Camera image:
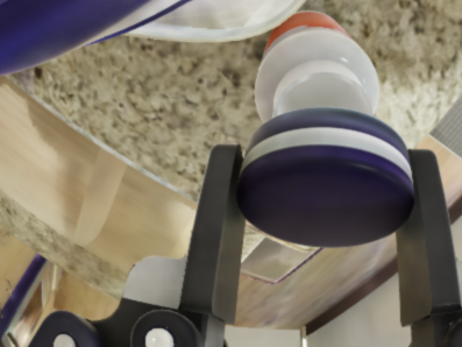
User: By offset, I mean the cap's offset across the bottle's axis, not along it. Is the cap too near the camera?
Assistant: Yes

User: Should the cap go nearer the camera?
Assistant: No

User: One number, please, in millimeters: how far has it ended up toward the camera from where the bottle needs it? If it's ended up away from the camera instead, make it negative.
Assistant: +3.4 mm

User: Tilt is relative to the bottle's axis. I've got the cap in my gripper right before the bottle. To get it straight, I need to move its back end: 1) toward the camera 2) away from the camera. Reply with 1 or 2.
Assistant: 1

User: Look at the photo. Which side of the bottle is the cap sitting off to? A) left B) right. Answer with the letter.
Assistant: A

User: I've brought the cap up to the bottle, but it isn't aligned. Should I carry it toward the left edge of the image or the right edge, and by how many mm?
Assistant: The right edge, 1.5 mm

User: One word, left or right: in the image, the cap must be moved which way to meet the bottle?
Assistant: right

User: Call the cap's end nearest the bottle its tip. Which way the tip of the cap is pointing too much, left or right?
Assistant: It points too much to the right.
